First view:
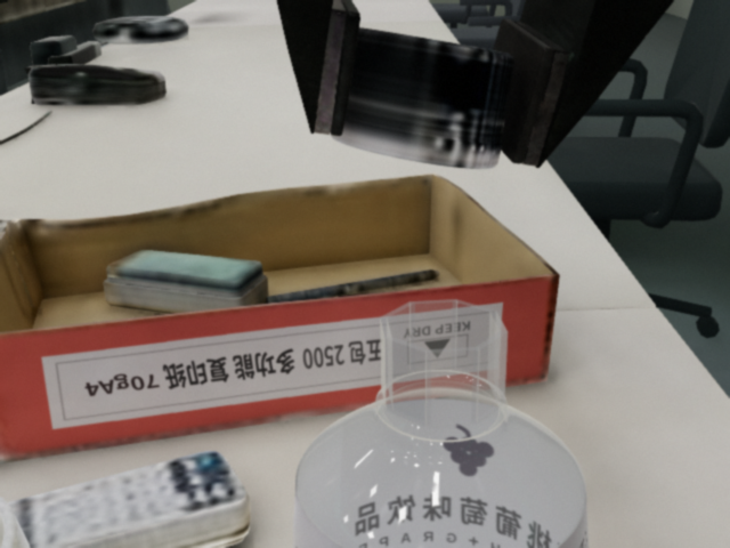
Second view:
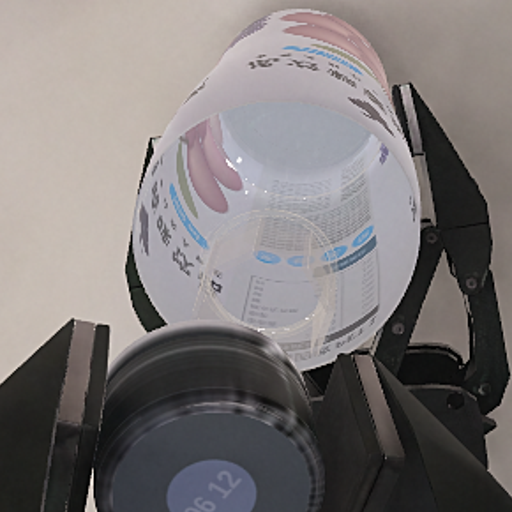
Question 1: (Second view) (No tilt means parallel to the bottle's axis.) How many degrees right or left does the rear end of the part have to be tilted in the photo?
12° left.
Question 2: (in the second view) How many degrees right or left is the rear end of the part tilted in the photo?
12° right.
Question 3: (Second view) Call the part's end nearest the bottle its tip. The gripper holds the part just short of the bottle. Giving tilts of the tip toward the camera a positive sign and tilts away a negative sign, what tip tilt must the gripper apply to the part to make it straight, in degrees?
+5°
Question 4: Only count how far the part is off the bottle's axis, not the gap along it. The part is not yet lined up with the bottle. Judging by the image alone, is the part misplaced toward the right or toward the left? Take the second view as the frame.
Toward the left
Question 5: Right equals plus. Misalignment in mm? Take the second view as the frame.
-5.9 mm
